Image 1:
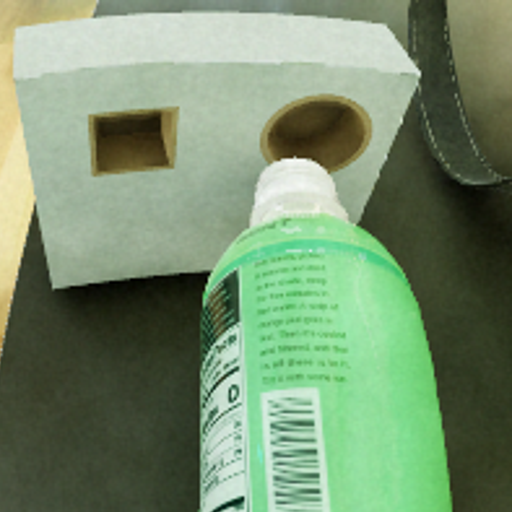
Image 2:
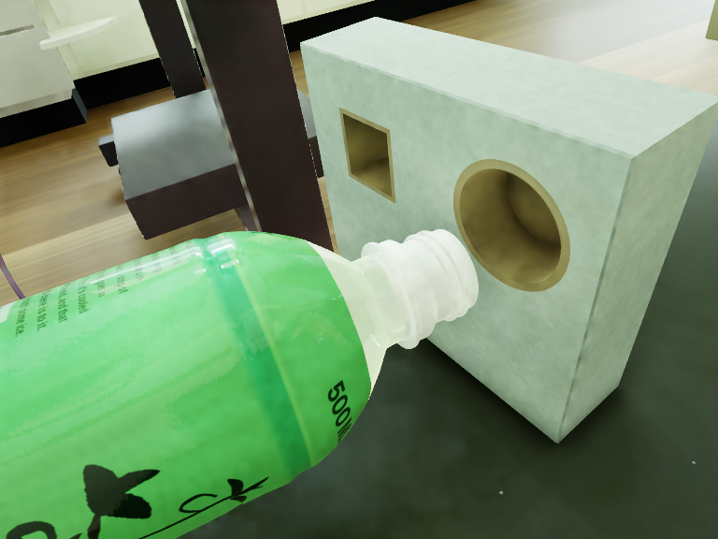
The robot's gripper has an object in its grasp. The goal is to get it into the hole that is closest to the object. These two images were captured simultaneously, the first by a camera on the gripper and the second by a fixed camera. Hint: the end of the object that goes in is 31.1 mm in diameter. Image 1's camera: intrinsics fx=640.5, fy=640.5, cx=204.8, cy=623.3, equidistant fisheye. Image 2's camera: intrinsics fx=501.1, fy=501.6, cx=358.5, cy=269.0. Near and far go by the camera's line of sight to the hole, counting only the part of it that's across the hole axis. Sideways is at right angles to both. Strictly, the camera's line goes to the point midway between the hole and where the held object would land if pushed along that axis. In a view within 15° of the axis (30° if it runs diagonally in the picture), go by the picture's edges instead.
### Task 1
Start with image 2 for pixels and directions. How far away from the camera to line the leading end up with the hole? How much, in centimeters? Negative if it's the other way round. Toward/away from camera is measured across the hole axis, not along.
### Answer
-1.6
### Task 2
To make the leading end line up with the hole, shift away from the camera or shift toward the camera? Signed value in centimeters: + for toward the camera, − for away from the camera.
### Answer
1.6
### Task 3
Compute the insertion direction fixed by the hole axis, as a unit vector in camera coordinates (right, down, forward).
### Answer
[0.79, -0.47, 0.40]
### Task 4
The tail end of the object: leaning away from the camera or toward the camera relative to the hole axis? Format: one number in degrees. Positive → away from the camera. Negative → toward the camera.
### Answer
6
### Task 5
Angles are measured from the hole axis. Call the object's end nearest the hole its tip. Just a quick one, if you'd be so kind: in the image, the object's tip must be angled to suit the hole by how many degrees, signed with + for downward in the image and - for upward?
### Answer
-9°
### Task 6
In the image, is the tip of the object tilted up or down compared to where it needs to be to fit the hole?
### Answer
down
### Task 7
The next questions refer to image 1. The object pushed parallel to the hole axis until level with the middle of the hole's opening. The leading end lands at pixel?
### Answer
[286, 163]
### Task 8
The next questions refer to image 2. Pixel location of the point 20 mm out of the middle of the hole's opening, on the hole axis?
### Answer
[454, 261]
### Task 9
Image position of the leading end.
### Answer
[453, 268]
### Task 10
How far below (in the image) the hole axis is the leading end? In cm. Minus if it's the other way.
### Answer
0.1
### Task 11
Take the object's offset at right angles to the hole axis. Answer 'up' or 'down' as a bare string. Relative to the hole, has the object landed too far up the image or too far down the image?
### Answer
down
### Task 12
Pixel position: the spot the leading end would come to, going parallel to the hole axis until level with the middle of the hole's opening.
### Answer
[480, 250]
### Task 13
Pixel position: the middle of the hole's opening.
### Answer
[505, 228]
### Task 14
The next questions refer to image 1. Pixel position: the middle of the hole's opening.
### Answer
[317, 137]
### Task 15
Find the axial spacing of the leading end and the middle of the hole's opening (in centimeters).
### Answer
1.2
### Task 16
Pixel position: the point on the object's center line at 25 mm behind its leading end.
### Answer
[299, 230]
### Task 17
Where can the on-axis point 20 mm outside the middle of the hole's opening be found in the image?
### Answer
[332, 173]
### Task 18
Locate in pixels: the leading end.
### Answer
[294, 183]
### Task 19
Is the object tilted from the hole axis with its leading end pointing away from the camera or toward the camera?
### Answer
away
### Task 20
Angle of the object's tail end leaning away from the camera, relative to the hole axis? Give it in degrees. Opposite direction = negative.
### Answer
-6
